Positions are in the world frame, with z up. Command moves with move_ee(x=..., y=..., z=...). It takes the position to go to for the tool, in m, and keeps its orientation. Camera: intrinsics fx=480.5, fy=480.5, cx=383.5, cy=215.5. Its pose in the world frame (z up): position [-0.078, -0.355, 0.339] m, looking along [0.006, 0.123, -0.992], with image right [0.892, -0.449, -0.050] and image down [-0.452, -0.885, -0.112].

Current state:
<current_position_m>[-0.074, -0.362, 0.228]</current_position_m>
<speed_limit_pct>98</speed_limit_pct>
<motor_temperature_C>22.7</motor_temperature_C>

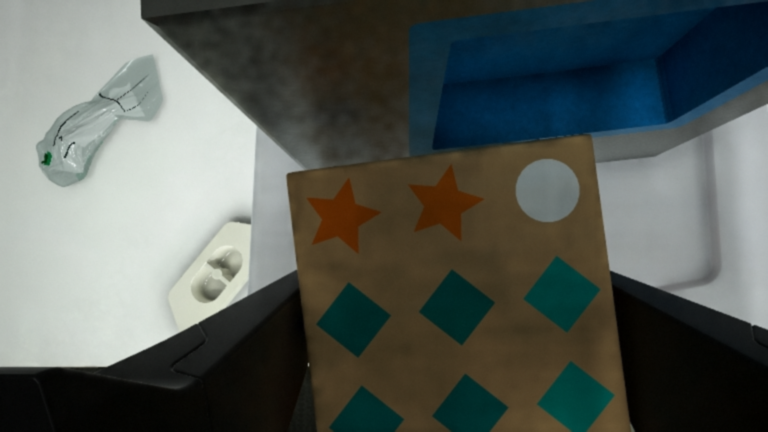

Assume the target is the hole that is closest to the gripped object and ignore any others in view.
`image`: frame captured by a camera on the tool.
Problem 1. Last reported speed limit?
98%
